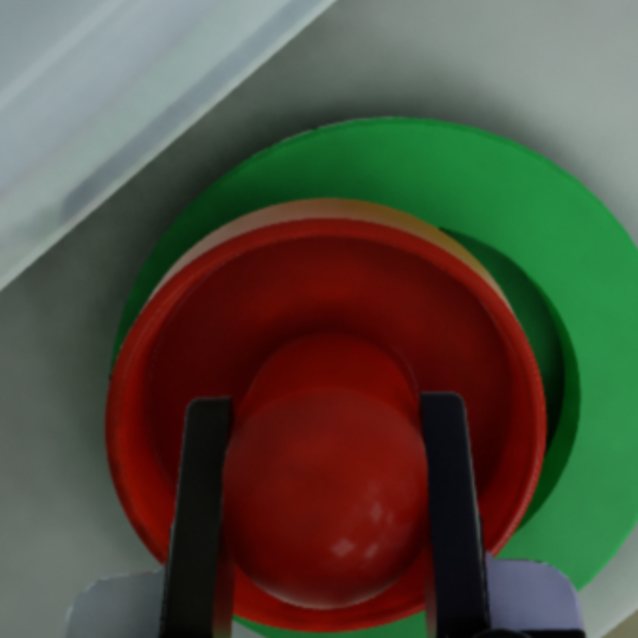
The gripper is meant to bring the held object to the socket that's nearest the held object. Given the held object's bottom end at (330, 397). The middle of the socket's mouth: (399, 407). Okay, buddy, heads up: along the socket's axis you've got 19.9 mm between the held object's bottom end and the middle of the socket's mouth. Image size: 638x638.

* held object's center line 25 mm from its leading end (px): (328, 448)
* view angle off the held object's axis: 19°
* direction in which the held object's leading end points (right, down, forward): [-0.07, -0.24, 0.97]
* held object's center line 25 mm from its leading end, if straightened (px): (331, 442)
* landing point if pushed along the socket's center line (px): (330, 368)
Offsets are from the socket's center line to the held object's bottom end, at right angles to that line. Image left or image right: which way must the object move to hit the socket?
Image right
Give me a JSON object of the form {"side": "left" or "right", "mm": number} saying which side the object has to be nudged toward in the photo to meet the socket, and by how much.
{"side": "right", "mm": 13.2}
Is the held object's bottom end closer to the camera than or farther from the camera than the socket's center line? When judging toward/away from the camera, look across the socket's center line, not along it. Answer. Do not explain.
closer
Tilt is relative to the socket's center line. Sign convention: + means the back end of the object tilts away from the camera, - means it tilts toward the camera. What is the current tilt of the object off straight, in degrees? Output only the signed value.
+2
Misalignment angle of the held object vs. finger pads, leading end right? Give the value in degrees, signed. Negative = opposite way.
0
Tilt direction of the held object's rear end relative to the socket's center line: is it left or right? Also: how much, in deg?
1° left
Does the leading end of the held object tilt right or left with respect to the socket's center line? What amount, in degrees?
1° right
